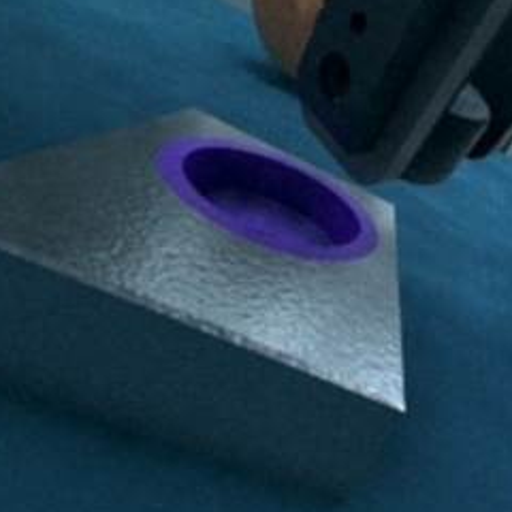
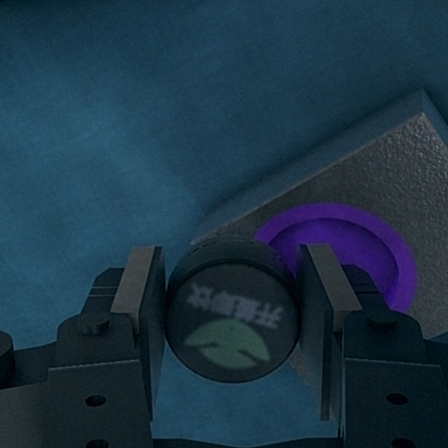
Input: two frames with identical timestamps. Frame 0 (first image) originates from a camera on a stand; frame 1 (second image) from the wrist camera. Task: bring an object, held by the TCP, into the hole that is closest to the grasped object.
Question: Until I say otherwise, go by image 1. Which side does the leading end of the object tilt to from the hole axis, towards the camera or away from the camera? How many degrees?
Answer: 16° away
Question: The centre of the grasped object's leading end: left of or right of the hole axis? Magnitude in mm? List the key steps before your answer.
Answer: Leading end at (390, 136), hole at (278, 192)
Gap along the axis ≈ 16.5 mm
Pushed straight in, it lands at (356, 201)
Its miss has a component of 73.7 px right
Scale that way ≈ 4.95 px/mm
Offset = 73.7 / 4.95 = 14.9 mm
Final answer: 14.9 mm right
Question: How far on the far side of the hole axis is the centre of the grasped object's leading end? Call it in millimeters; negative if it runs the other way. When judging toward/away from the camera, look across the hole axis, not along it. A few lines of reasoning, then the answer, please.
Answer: Image 1: leading end at (390, 136), hole at (278, 192)
Image 2: leading end at (231, 295), hole at (327, 277)
Let g be the gap along the axis, d the offset away from image 1's camera, and s the offset to the right in image 1
s ≈ 14.9 mm
In image 1 it looks 20.2 mm out along the axis: 0.93 g + 0.37 d - 0.04 s = 20.2
In image 2 it looks -20.8 mm across the axis (right is positive): -0.77 d - 0.64 s = -20.8
Solving: g = 16.5 mm, d = 14.6 mm
Final answer: 14.6
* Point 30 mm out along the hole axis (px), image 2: (315, 357)
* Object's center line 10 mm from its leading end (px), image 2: (231, 314)
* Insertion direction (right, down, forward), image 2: [0.25, -0.50, 0.83]
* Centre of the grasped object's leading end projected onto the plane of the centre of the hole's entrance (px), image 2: (245, 257)
